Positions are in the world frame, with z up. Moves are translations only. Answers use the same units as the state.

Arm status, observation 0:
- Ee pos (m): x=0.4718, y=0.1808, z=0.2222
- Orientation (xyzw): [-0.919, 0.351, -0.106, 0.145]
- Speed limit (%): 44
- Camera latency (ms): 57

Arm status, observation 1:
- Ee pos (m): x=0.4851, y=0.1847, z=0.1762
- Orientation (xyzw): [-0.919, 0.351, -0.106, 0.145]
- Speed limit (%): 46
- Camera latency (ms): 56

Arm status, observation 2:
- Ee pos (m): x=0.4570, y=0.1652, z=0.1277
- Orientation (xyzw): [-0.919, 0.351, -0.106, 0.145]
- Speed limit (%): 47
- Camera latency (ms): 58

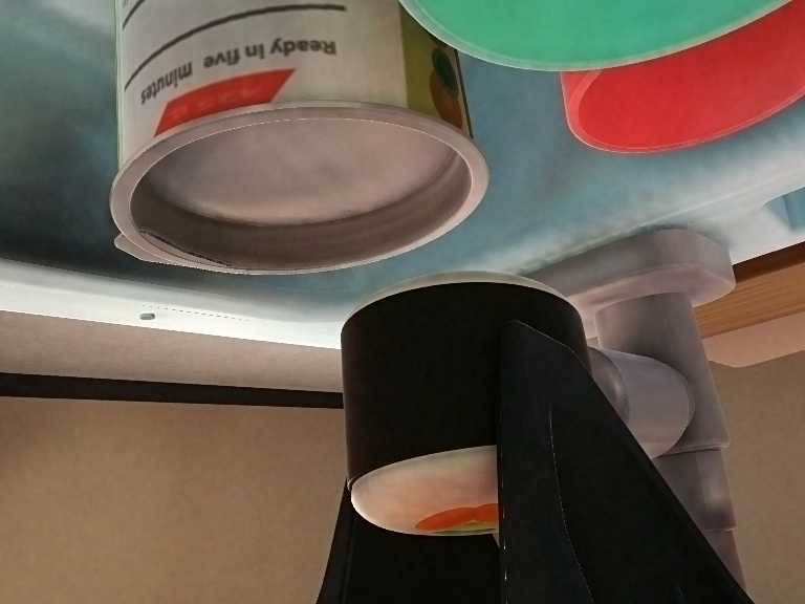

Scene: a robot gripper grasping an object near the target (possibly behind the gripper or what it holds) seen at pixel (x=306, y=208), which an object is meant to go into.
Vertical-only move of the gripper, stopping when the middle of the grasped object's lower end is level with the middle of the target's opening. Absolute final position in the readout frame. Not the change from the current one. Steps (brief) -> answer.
Now at x=0.4570, y=0.1652, z=0.1277
Move by x=0.0000, y=0.0000, z=-0.0257
x: 0.4570 + 0.0000 = 0.4570
y: 0.1652 + 0.0000 = 0.1652
z: 0.1277 - 0.0257 = 0.1020
=> x=0.4570, y=0.1652, z=0.1020
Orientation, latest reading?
[-0.919, 0.351, -0.106, 0.145]
